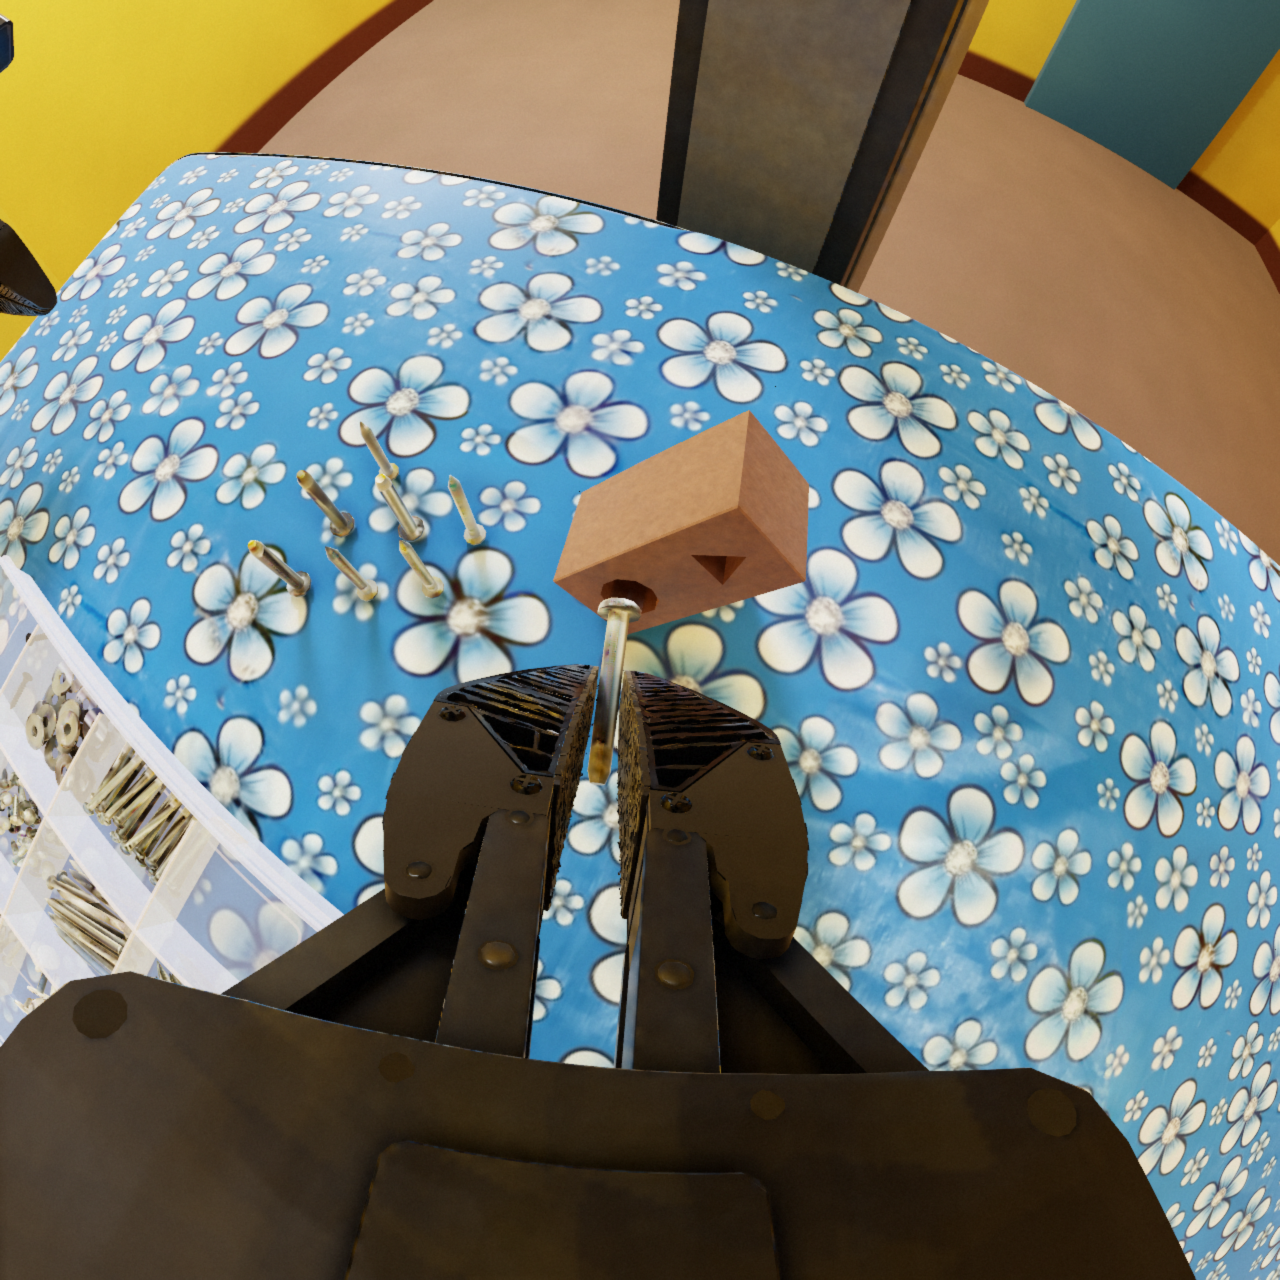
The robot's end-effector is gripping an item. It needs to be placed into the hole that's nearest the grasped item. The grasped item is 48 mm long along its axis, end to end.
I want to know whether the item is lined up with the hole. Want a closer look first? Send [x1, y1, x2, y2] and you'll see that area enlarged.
[480, 550, 740, 810]
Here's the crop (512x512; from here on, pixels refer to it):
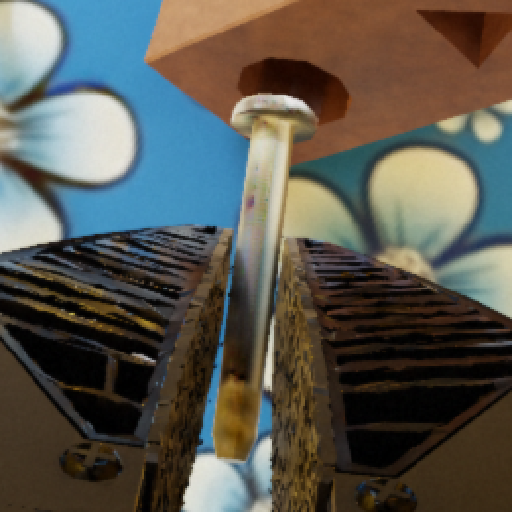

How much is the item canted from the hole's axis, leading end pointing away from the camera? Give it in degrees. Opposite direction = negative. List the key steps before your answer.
If it were straight, the item would be seen about 57° from end-on
It's seen about 65° from end-on
Its back end leans 65 - 57 = 8° farther from the camera, so its leading end points closer to the camera
Answer: -8

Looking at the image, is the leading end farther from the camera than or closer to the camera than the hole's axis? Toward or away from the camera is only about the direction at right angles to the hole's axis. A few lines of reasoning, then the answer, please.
Leading end at (276, 103), hole at (294, 93)
Gap along the axis ≈ 6.7 mm
Pushed straight in, it lands at (286, 63)
Its miss has a component of 26.9 px closer to the camera
Scale that way ≈ 4.03 px/mm
Offset = 26.9 / 4.03 = 6.7 mm
Answer: closer

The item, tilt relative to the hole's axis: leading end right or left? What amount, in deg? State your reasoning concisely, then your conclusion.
Leading end at (276, 103)
30 mm back along its center line: (248, 319)
If it were straight, that would be at (228, 304)
The difference has a component of 23.4 px right
At about 8.05 px/mm, that's 23.4 / 8.05 = 2.9 mm
Its back end leans asin(2.9 / 30) = 6° that way, so its leading end points left
Answer: left, 6°

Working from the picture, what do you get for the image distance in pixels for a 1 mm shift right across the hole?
7.1

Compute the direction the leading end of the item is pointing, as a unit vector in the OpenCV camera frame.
[0.11, -0.92, 0.37]

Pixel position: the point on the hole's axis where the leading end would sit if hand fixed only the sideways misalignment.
(284, 132)
